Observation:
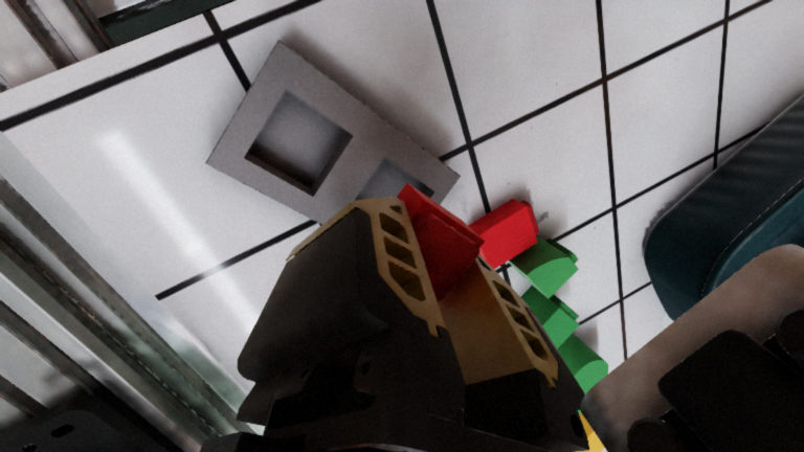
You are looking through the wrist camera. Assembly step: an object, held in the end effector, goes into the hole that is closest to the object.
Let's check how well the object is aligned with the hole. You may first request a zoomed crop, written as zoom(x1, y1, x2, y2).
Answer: zoom(300, 60, 560, 320)
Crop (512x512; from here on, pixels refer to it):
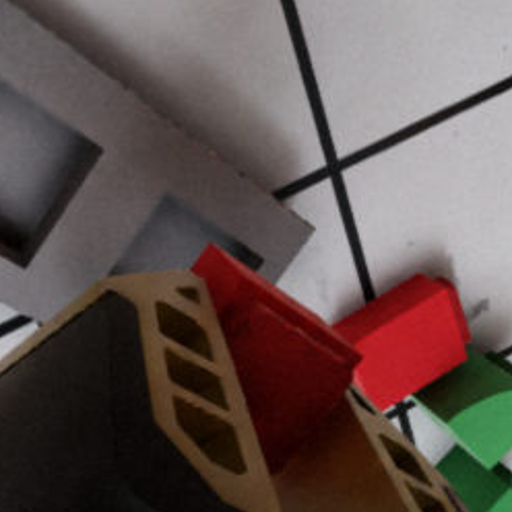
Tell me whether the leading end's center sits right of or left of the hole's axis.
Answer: left
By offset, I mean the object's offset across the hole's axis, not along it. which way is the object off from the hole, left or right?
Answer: left
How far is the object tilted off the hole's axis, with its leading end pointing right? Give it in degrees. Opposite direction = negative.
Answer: 0.9
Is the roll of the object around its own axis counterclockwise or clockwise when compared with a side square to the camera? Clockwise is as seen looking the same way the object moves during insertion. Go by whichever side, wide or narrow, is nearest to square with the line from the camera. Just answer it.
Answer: counterclockwise
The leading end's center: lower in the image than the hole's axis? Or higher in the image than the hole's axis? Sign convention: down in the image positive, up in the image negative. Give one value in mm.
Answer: -6.9
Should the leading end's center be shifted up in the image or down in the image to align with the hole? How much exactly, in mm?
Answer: down, 6.9 mm
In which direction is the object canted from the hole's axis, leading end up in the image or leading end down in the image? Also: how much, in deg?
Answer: up, 1.5°
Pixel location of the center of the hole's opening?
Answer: (179, 281)
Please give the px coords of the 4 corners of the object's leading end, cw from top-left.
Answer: (210, 241), (320, 317), (231, 430), (116, 368)
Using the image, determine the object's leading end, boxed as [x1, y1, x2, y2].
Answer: [116, 241, 320, 430]
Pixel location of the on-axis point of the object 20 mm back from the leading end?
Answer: (257, 389)
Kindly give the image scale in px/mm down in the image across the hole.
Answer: 3.4
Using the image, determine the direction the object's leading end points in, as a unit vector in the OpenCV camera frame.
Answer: [-0.30, -0.41, 0.86]
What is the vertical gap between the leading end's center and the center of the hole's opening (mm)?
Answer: 54.4 mm
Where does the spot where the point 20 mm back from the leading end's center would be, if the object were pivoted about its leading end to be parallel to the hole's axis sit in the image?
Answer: (259, 386)
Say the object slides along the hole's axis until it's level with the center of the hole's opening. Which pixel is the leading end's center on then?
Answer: (153, 260)
